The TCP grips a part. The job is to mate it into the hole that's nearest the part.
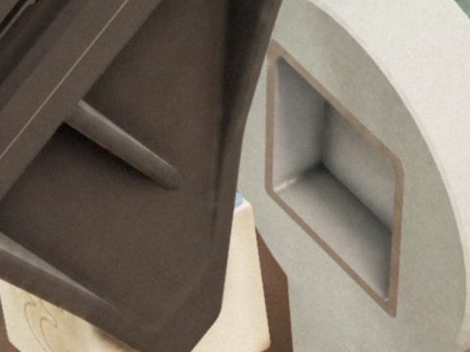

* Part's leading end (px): (207, 229)
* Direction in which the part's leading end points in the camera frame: [0.79, -0.44, 0.43]
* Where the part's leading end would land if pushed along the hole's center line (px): (320, 169)
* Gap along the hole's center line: 22.0 mm

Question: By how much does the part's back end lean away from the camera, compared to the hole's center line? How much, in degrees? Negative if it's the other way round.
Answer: +1

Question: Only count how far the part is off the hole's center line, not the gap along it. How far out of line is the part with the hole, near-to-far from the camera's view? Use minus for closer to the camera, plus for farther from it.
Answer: +2.1 mm

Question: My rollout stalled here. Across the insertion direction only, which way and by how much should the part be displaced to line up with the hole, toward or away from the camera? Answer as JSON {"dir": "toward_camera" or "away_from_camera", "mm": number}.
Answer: {"dir": "toward_camera", "mm": 2.1}
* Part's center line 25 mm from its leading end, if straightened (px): (75, 299)
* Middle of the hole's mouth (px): (332, 178)
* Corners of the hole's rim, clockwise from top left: (275, 51), (396, 161), (388, 304), (272, 194)

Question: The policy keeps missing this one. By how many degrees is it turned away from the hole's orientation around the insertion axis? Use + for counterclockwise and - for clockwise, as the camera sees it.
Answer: 10°
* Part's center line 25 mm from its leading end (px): (75, 300)
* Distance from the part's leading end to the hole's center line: 3.0 mm
